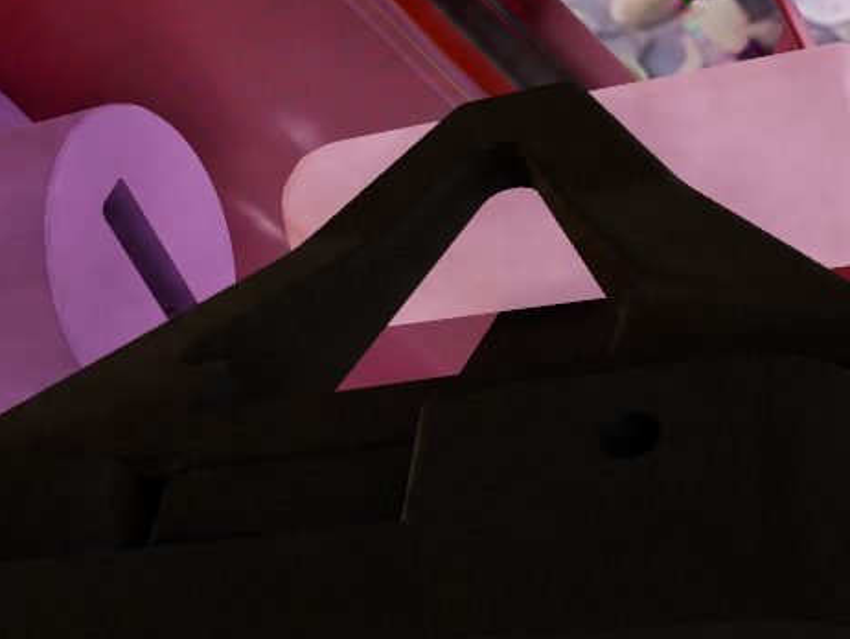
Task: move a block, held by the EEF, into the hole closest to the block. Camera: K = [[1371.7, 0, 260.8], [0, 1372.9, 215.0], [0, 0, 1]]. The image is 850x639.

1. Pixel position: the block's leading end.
(298, 246)
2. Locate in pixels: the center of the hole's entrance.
(152, 260)
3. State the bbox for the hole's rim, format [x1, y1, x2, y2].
[99, 175, 200, 342]
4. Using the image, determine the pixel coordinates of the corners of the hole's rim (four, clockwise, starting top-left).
(120, 175), (200, 306), (182, 342), (99, 210)
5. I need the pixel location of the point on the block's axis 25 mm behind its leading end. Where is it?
(490, 215)
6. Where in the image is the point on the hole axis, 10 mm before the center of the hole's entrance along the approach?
(212, 249)
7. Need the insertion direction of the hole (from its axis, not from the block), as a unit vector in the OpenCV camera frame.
[-0.86, 0.17, 0.49]
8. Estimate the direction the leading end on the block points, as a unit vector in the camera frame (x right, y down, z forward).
[-0.89, 0.16, 0.44]
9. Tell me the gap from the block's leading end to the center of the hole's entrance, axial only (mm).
27.3
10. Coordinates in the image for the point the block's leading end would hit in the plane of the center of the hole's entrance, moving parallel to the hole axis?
(122, 278)
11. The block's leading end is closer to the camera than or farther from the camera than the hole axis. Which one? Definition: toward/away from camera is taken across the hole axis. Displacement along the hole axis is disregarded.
Closer
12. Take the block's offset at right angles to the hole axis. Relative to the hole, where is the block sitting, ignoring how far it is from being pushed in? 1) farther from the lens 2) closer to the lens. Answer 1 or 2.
2
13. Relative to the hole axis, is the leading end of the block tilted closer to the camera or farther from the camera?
Closer
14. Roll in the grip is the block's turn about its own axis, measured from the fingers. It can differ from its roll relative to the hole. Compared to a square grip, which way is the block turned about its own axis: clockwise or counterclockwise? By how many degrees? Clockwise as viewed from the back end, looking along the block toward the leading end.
7 deg clockwise
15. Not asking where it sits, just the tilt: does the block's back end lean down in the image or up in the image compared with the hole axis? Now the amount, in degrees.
1 deg down
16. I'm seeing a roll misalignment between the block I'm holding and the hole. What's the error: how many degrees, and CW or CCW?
7° CW
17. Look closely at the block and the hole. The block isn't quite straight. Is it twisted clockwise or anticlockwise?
clockwise
